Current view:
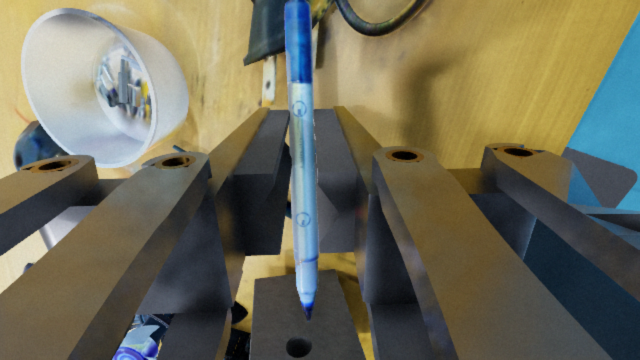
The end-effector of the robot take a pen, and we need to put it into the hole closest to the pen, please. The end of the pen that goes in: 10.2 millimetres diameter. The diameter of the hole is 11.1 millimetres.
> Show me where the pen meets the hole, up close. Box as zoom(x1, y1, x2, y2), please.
zoom(240, 220, 380, 360)
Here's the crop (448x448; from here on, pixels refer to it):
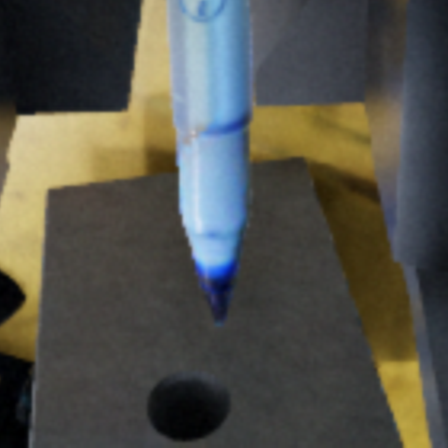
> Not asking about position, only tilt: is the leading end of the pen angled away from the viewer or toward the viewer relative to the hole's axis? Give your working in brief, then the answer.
Leading end at [220, 325]
30 mm back along its center line: [212, 106]
If it were straight, that would be at [209, 129]
The difference has a component of 26.8 px away from the viewer
At about 4.67 px/mm, that's 26.8 / 4.67 = 5.7 mm
Its back end leans asin(5.7 / 30) = 11° that way, so its leading end points toward the viewer
Final answer: Toward
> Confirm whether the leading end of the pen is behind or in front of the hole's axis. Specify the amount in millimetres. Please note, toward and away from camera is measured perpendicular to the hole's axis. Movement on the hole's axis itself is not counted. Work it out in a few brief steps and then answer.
Leading end at [220, 325], hole at [188, 403]
Gap along the axis ≈ 12.0 mm
Pushed straight in, it lands at [223, 395]
Its miss has a component of 4.4 px away from the viewer
Scale that way ≈ 6.32 px/mm
Offset = 4.4 / 6.32 = 0.7 mm
Final answer: Behind, 0.7 mm
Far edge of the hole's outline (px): [187, 369]
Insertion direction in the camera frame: [0.03, 0.94, 0.34]
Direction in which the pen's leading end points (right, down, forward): [0.03, 0.99, 0.15]
